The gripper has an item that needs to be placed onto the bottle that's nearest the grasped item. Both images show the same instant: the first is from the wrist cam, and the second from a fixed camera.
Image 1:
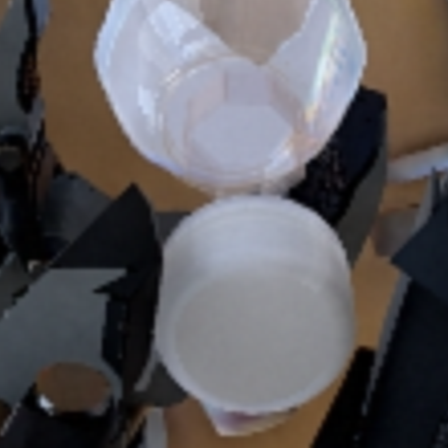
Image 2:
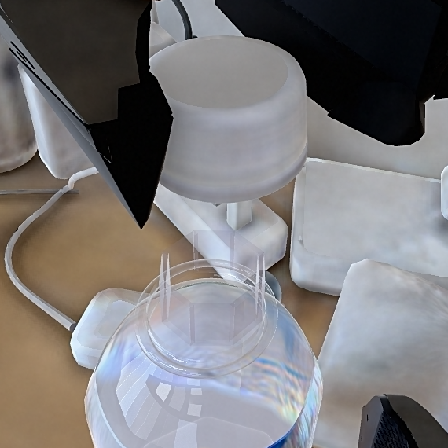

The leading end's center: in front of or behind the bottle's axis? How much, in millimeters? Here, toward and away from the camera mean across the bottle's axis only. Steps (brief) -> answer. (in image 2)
Image 2: leading end at (228, 151), bottle at (213, 267)
Image 1: leading end at (253, 277), bottle at (245, 153)
Let g be the gap along the axis, d the offset away from image 2's camera, and s the offset to the right in image 2
s ≈ 2.6 mm
In image 2 it looks 21.6 mm out along the axis: 0.65 g + 0.76 d - 0.01 s = 21.6
In image 1 it looks 19.6 mm out along the axis: 0.48 g - 0.56 d + 0.68 s = 19.6
Solving: g = 35.2 mm, d = -1.7 mm
Answer: in front, 1.7 mm
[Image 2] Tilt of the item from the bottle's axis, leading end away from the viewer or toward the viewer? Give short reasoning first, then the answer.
Leading end at (228, 151)
10 mm back along its center line: (224, 107)
If it were straight, that would be at (228, 109)
The difference has a component of 1.7 px away from the viewer
At about 3.38 px/mm, that's 1.7 / 3.38 = 0.5 mm
Its rear end leans asin(0.5 / 10) = 3° that way, so its leading end points toward the viewer
Answer: toward
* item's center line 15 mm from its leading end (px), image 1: (255, 330)
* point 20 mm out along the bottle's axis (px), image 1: (248, 210)
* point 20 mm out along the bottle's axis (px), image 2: (213, 203)
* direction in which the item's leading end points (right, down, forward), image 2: [-0.07, 0.75, 0.66]
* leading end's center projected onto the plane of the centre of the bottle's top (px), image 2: (225, 273)
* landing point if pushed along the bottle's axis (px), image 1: (247, 168)
